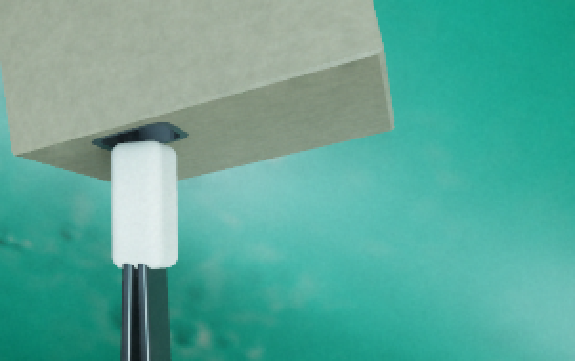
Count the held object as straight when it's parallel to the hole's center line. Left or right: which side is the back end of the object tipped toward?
Left
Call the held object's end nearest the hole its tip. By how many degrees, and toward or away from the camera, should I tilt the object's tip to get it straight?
5 degrees, away from the camera.
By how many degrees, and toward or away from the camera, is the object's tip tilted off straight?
5 degrees, toward the camera.
